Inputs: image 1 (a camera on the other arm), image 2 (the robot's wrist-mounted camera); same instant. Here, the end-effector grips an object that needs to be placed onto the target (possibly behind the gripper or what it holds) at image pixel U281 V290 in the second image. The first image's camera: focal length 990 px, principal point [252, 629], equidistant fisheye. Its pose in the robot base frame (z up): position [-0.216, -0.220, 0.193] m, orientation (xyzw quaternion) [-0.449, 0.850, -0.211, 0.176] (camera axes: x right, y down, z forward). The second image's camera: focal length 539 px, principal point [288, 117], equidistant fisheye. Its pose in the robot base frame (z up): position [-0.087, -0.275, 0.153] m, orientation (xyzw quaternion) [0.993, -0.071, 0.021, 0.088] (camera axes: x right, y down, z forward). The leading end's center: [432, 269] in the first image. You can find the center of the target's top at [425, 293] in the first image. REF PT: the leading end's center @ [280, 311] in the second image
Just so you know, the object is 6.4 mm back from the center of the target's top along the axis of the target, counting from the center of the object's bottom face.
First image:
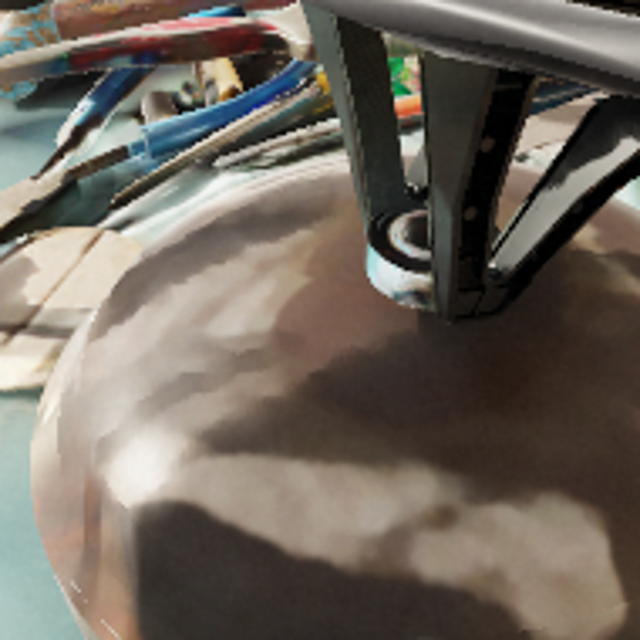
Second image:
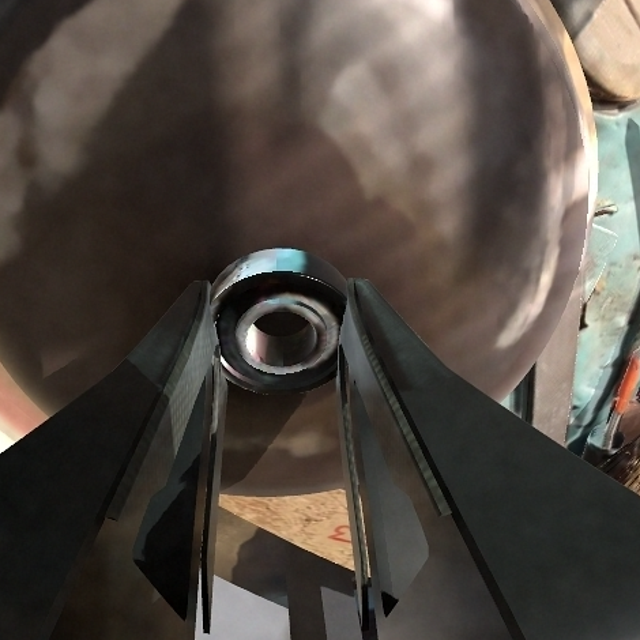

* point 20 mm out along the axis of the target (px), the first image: [426, 216]
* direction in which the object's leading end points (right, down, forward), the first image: [0.05, 0.53, 0.85]
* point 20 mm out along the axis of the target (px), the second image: [287, 346]
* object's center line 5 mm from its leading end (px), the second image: [281, 326]
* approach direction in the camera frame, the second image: [-0.05, -0.17, 0.98]
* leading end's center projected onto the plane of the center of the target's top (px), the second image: [279, 295]
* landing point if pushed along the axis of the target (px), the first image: [431, 292]

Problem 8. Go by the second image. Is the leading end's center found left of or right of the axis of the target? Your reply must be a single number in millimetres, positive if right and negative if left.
-1

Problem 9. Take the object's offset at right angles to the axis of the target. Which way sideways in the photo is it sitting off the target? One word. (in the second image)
left

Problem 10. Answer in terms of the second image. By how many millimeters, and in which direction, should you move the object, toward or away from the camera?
1 mm toward the camera

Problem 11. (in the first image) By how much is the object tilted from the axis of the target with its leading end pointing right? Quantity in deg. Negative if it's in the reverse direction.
-3.7
